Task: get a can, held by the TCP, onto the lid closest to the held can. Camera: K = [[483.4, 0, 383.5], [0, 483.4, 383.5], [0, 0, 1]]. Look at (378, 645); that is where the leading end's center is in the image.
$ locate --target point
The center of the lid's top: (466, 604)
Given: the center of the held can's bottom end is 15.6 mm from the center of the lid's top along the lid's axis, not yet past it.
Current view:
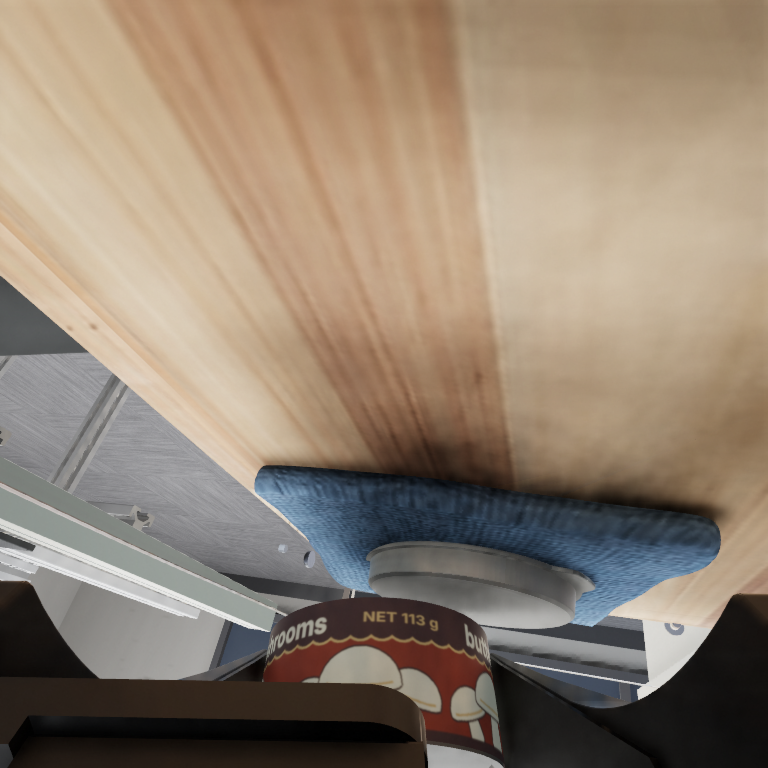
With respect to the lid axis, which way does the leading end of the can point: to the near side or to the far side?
far side
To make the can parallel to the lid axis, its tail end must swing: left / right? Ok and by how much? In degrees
left, 10°
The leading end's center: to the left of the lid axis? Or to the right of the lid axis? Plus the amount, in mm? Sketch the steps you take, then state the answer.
Leading end at (378, 645), lid at (466, 604)
Gap along the axis ≈ 15.6 mm
Pushed straight on, it lands at (387, 591)
Its miss has a component of 79.9 px left
Scale that way ≈ 3.22 px/mm
Offset = 79.9 / 3.22 = 24.8 mm
Answer: left, 24.8 mm
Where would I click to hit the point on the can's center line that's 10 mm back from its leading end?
(377, 683)
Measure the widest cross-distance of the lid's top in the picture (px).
212 px
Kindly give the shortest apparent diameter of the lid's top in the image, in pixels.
43 px
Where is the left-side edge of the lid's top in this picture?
(366, 586)
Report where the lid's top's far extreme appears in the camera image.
(458, 621)
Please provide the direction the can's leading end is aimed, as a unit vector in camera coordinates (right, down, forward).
[0.01, -0.66, 0.75]
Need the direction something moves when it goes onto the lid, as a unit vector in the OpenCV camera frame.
[0.18, -0.81, 0.55]
